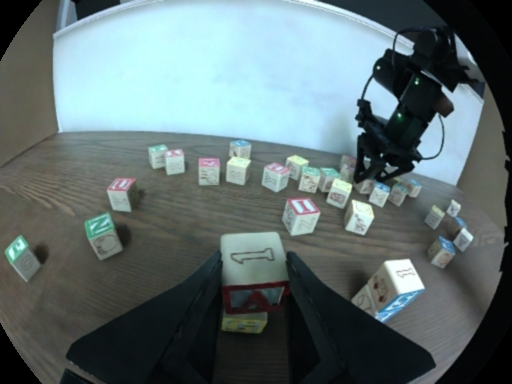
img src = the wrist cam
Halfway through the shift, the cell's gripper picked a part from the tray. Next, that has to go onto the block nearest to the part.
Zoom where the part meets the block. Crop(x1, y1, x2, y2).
crop(180, 230, 300, 350)
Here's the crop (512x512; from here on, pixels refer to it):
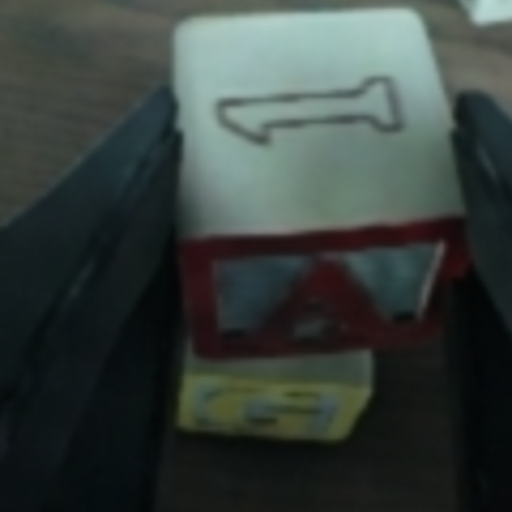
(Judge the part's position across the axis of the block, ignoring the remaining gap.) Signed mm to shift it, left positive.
2.4 mm
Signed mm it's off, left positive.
-2.4 mm
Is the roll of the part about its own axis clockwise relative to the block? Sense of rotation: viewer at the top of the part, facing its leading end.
No
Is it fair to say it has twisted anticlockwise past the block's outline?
Yes
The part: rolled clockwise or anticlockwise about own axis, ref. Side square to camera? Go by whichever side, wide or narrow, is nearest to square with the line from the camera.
Anticlockwise
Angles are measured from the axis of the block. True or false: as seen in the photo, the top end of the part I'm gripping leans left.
True
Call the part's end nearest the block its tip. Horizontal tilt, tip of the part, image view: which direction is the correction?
Left
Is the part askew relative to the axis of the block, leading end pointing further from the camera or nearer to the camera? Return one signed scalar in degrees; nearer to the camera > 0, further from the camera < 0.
1
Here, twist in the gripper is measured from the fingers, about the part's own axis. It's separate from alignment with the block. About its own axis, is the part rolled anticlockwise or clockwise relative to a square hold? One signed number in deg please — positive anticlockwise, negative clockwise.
8
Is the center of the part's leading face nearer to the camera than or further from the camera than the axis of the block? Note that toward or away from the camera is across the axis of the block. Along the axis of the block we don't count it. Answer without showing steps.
Nearer
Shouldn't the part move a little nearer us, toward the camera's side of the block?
No
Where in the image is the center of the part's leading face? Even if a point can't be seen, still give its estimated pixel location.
[304, 253]
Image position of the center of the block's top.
[277, 294]
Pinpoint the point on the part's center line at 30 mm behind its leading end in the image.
[316, 109]
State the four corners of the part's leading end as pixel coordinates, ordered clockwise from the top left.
[189, 167], [392, 155], [436, 342], [197, 363]
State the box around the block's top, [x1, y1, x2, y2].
[172, 204, 371, 388]
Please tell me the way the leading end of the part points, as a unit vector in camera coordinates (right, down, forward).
[-0.06, 0.85, 0.52]
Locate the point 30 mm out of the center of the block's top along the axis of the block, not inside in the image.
[298, 194]
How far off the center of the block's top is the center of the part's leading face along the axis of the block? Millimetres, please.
23.7 mm
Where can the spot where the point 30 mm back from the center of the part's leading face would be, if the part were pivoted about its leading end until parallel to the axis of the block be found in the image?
[337, 115]
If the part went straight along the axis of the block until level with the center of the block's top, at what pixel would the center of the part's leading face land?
[286, 324]
